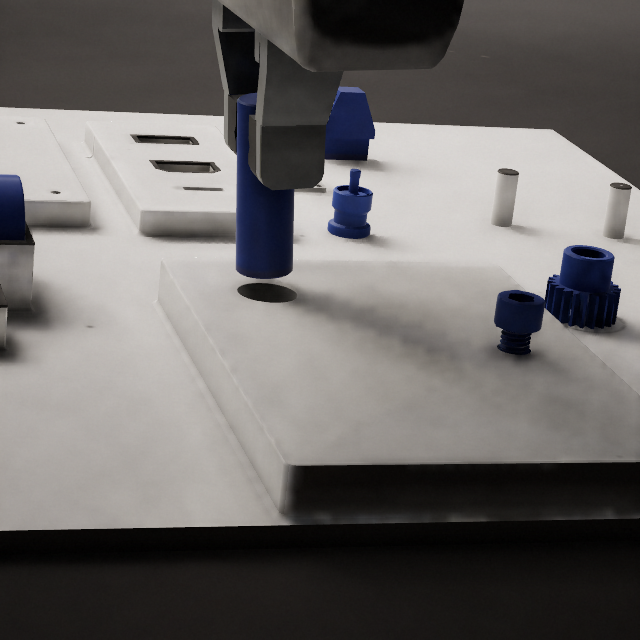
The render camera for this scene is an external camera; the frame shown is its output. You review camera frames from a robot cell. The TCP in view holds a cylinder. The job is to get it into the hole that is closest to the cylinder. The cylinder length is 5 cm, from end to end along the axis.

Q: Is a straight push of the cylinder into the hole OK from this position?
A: No. Swing the cylinder's rear end 5° right, pivoting on its lower end. Move the cylinder 1.5 mm right and 6.0 mm toward the camera. Then guide it straight in.
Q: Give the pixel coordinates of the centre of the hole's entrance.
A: [267, 292]
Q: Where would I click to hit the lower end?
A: [264, 270]
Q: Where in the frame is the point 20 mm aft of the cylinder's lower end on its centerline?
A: [265, 202]
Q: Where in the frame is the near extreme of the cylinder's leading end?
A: [263, 279]
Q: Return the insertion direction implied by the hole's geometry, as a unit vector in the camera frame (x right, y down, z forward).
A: [-0.11, 0.94, 0.32]
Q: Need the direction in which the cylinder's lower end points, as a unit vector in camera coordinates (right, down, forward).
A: [-0.02, 0.94, 0.34]
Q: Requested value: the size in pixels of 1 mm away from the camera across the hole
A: 1.1
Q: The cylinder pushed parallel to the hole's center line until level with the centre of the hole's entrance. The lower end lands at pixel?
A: [262, 285]
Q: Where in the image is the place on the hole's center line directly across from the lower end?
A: [268, 277]
